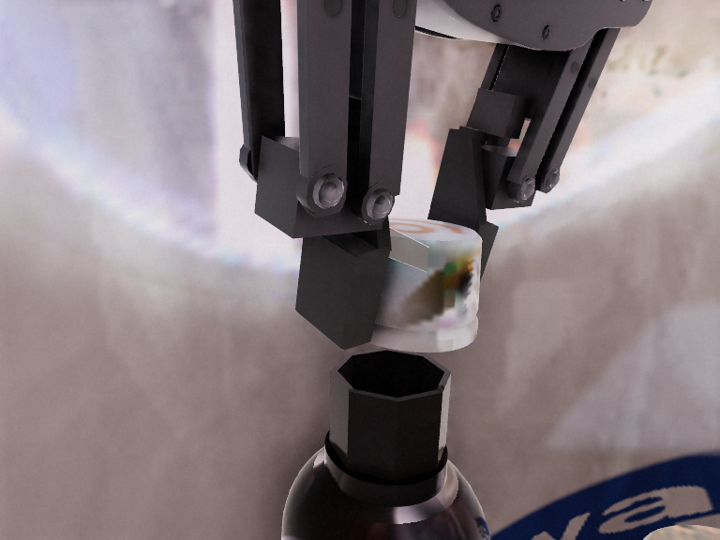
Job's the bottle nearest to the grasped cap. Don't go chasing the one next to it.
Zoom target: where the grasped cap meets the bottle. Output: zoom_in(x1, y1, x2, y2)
zoom_in(280, 210, 530, 460)
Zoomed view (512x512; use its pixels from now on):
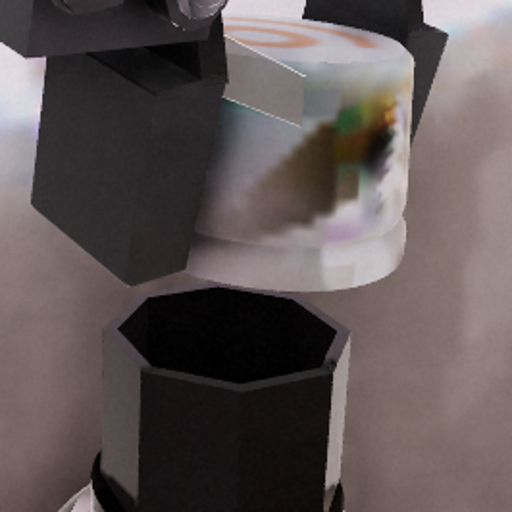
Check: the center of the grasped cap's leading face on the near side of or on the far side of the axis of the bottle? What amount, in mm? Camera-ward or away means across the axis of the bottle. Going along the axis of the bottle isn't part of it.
Far side, 3 mm
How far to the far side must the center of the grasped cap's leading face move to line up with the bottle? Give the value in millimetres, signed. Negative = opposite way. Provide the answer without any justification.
-3
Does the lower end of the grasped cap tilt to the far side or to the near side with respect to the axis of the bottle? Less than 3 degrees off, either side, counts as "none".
none
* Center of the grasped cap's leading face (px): (252,228)
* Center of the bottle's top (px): (229,329)
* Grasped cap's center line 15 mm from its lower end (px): (264,92)
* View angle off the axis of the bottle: 65.1 degrees
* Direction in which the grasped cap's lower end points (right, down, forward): [-0.06, 0.96, 0.26]
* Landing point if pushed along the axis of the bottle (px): (247,320)
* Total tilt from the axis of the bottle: 3.1 degrees
